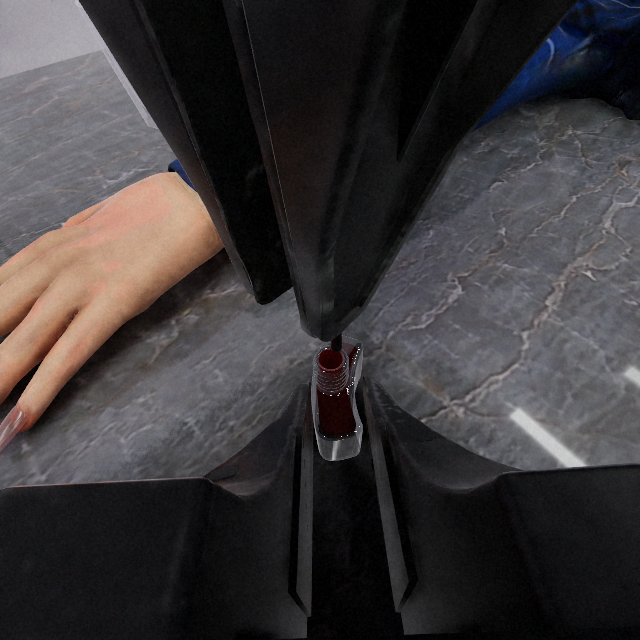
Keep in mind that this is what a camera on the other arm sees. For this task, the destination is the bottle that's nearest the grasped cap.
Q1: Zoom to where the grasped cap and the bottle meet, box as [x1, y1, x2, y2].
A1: [280, 300, 380, 400]
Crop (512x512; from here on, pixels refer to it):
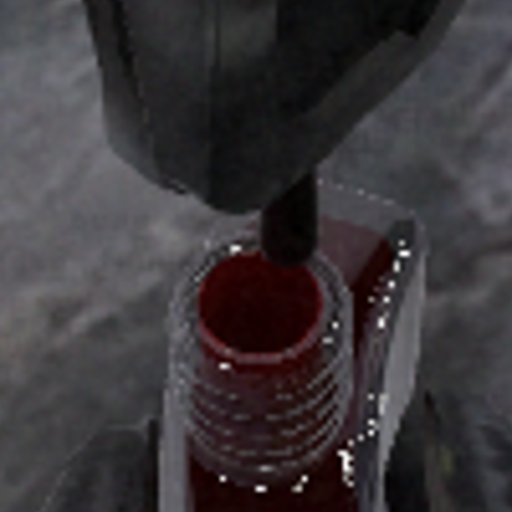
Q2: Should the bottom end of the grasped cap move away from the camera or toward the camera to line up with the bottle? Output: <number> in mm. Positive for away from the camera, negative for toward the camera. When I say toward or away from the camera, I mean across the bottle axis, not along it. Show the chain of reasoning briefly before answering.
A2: Lower end at (287, 249), bottle at (259, 301)
Gap along the axis ≈ 1.9 mm
Pushed straight in, it lands at (289, 265)
Its miss has a component of 33.4 px away from the camera
Scale that way ≈ 13.57 px/mm
Offset = 33.4 / 13.57 = 2.5 mm
=> -2.5
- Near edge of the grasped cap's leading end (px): (290, 275)
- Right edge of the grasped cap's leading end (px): (318, 247)
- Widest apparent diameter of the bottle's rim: 117 px
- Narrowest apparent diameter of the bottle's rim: 100 px
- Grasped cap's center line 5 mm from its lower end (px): (289, 202)
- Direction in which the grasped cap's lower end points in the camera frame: [0.01, 0.63, 0.78]
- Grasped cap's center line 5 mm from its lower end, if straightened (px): (284, 205)
